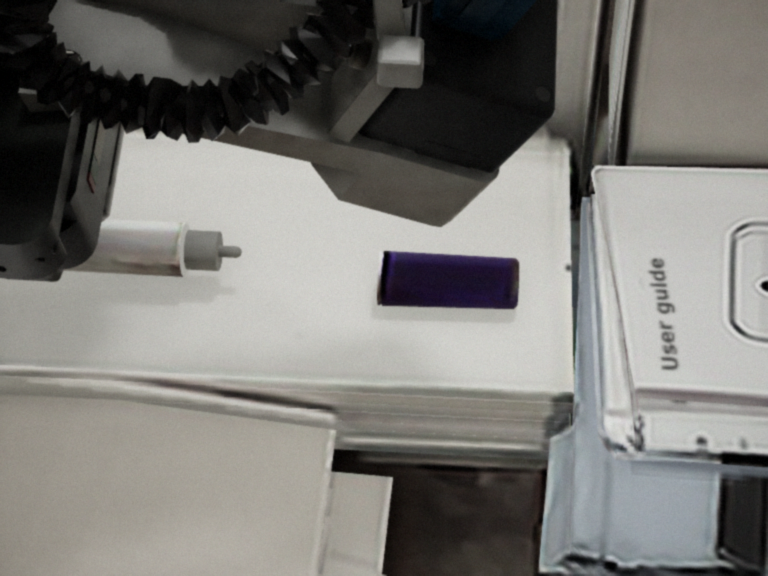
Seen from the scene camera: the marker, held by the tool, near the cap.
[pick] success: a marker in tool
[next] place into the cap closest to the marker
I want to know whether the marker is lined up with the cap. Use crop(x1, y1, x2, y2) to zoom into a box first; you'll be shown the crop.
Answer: crop(90, 30, 430, 370)
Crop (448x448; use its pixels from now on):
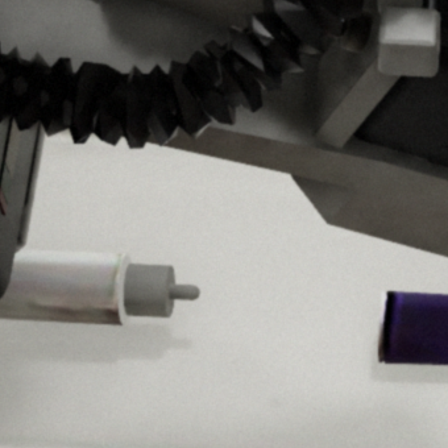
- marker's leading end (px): (200, 292)
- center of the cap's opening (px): (380, 326)
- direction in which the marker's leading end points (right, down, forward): [1.00, 0.05, -0.08]
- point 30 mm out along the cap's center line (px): (213, 319)
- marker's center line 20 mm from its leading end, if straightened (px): (88, 288)
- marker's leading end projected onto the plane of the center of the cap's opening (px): (381, 300)
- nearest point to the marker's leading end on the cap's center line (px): (200, 319)
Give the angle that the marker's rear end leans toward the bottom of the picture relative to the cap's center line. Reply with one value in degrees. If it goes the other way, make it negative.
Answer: -0.3
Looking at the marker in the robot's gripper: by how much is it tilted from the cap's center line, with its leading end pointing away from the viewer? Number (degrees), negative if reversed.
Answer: -1.4
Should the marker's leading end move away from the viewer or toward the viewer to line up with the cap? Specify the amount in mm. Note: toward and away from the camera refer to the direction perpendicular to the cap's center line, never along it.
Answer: Hard to tell from this view: somewhere between 8.0 mm toward and 9.0 mm away. A closer look or another angle would help.
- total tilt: 1.4°
